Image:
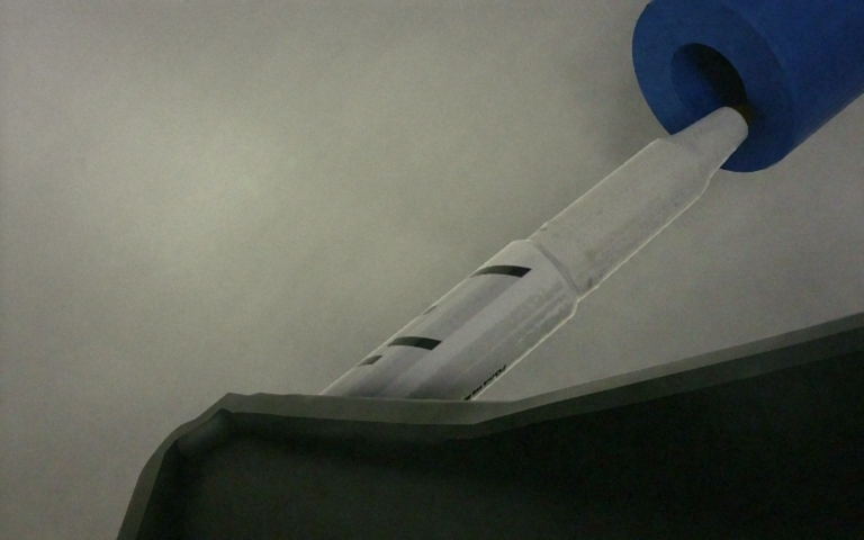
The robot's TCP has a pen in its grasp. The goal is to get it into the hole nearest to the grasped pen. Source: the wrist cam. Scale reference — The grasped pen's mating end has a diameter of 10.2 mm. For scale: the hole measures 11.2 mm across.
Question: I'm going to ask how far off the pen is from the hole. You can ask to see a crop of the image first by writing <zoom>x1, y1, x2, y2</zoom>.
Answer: <zoom>434, 0, 864, 430</zoom>
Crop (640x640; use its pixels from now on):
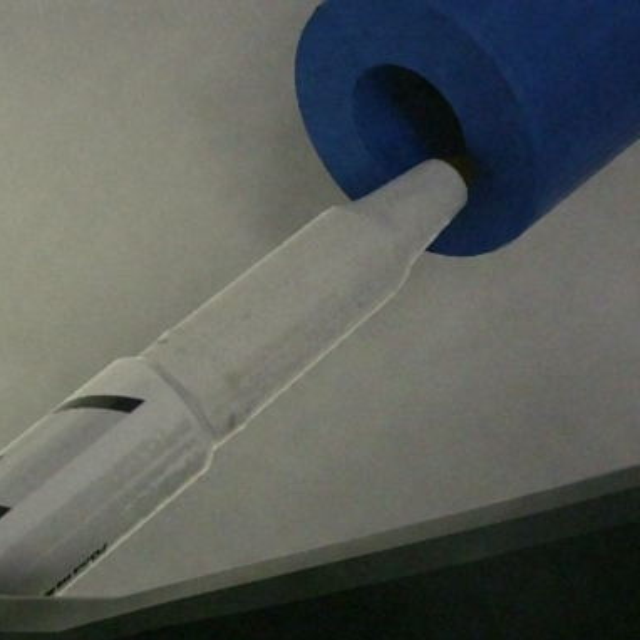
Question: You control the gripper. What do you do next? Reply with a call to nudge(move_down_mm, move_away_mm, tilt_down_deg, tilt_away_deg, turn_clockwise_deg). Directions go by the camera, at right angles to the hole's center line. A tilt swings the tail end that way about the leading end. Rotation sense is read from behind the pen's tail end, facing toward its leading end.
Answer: nudge(-5.1, 3.2, -2, -6, 0)
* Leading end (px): (467, 164)
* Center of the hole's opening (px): (406, 128)
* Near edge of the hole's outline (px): (445, 97)
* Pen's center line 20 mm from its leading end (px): (280, 317)
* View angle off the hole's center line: 52°
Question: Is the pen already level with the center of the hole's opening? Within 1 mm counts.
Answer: Yes
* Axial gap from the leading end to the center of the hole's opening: 0.1 mm
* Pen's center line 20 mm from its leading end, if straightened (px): (286, 304)
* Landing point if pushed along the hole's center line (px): (468, 163)
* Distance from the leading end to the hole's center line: 6.0 mm
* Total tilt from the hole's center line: 6°
